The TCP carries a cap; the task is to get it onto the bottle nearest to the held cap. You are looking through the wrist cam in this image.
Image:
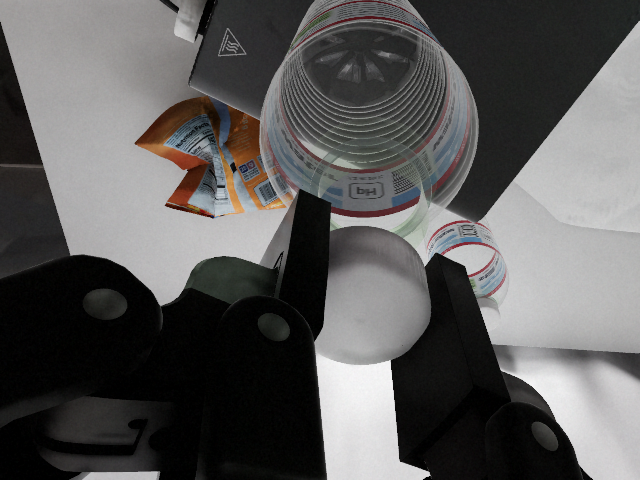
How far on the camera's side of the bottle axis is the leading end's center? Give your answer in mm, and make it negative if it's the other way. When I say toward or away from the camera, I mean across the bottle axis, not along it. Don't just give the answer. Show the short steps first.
Leading end at x=359, y=282, bottle at x=370, y=196
Gap along the axis ≈ 19.9 mm
Pushed straight on, it lands at x=358, y=231
Its miss has a component of 34.5 px away from the camera
Scale that way ≈ 3.71 px/mm
Offset = 34.5 / 3.71 = 9.3 mm
Answer: -9.3
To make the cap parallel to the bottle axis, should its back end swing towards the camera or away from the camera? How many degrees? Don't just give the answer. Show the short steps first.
Leading end at x=359, y=282
10 mm back along its center line: x=360, y=314
If it were straight, that would be at x=359, y=314
The difference has a component of 0.1 px towards the camera
At about 4.03 px/mm, that's 0.1 / 4.03 = 0.0 mm
Its back end leans asin(0.0 / 10) = 0° that way
Answer: 0°
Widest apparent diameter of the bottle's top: 123 px
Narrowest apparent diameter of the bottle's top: 107 px
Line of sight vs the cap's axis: 37°
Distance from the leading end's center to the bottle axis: 9.7 mm
